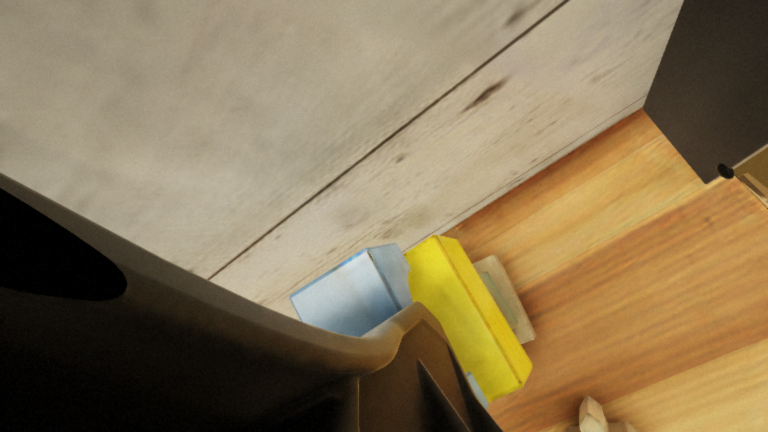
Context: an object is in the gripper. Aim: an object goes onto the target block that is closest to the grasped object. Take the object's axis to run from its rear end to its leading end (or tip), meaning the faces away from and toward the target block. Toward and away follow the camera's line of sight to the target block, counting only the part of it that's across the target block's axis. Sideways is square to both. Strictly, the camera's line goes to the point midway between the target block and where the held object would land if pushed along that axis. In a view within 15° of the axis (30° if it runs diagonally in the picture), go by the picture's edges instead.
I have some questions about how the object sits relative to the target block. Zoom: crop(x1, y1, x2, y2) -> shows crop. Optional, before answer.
crop(330, 62, 700, 432)
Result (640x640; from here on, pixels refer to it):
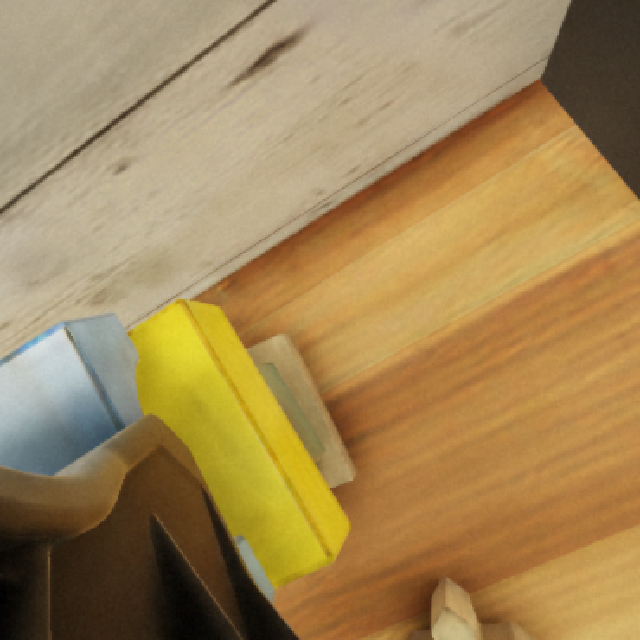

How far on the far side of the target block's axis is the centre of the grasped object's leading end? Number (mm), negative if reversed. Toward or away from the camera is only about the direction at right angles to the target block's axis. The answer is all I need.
10.2

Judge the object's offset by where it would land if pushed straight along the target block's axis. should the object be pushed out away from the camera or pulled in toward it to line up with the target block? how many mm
pulled in toward the camera, 10.2 mm

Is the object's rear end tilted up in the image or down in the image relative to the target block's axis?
down

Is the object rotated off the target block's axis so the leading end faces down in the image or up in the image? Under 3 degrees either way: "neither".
up

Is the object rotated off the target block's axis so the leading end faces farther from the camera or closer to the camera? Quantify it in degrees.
5 degrees farther

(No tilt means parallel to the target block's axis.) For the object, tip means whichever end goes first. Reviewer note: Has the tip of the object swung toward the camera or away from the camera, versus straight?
The tip has swung 5° away from the camera.

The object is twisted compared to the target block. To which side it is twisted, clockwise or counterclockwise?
Clockwise

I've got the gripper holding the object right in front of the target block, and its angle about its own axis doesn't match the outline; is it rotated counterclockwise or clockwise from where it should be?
It's rotated 2° clockwise from where it should be.

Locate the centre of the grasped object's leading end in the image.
[129, 478]

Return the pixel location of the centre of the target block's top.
[194, 451]

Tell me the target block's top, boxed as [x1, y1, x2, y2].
[77, 293, 339, 622]

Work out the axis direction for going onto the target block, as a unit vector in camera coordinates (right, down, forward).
[0.45, 0.12, 0.88]

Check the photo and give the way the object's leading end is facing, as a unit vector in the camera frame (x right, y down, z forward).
[0.32, 0.01, 0.95]

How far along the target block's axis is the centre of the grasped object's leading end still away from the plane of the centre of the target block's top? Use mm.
12.7 mm

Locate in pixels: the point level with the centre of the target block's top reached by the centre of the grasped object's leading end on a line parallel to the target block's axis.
[153, 468]

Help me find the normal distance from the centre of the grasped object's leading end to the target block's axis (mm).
10.2
